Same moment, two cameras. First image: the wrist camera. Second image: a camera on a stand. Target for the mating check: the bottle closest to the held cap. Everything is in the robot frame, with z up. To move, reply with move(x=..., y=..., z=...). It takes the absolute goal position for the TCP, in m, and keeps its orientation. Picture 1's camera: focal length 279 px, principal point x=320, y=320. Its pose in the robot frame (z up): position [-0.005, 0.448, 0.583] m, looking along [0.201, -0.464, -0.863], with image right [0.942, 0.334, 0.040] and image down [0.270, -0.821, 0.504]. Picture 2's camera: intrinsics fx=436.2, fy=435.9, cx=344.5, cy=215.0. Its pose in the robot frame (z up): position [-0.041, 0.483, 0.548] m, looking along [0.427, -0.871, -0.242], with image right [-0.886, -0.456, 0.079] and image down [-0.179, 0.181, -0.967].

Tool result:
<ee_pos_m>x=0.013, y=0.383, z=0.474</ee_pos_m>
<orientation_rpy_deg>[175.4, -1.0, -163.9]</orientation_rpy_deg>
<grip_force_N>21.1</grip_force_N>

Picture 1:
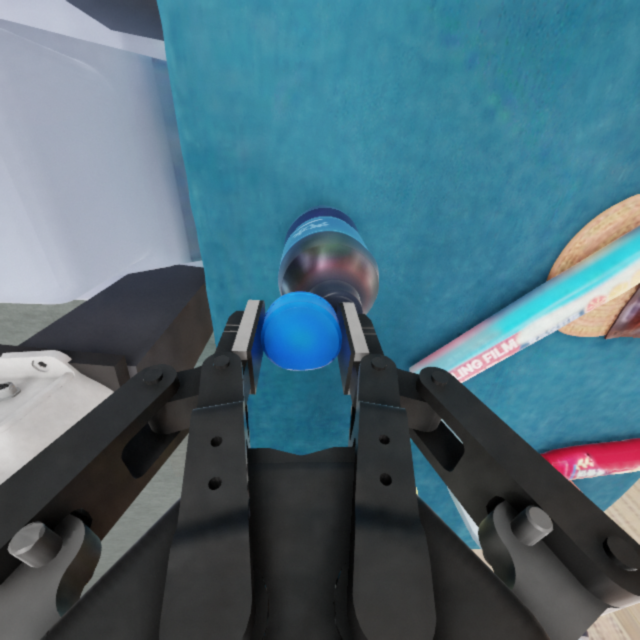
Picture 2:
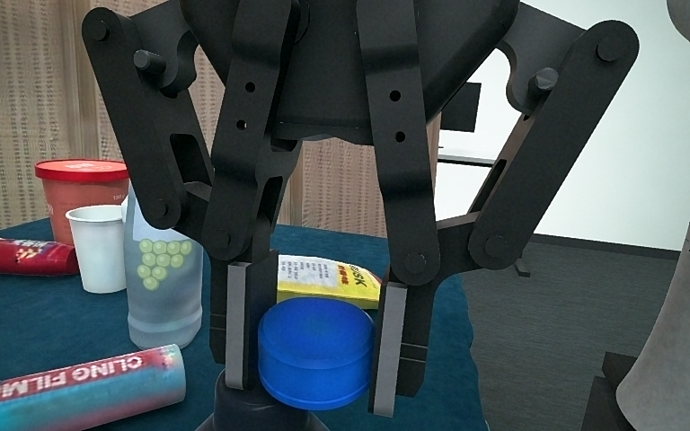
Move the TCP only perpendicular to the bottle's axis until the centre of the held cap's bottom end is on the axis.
move(x=0.028, y=0.389, z=0.474)
